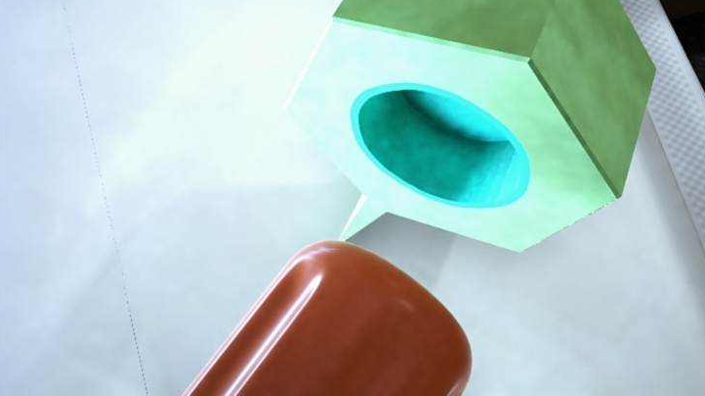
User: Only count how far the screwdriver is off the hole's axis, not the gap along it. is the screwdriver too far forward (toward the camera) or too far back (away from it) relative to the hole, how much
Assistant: too far forward, 10 mm
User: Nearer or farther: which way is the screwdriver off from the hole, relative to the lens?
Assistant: Nearer
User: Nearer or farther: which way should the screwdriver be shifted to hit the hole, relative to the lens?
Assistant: Farther
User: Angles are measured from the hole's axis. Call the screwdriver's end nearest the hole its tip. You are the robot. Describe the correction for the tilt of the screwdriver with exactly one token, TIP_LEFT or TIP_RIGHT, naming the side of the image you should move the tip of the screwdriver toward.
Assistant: TIP_LEFT
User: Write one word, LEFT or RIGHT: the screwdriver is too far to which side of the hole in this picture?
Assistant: RIGHT
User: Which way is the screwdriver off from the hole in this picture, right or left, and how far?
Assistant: Right, 4 mm
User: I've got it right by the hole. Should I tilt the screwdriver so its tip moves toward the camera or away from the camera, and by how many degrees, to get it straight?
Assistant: Tip away from the camera, 7°
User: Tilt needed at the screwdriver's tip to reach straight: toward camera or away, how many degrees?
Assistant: Away, 7°
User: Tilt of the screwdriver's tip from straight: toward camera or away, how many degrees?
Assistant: Toward, 7°
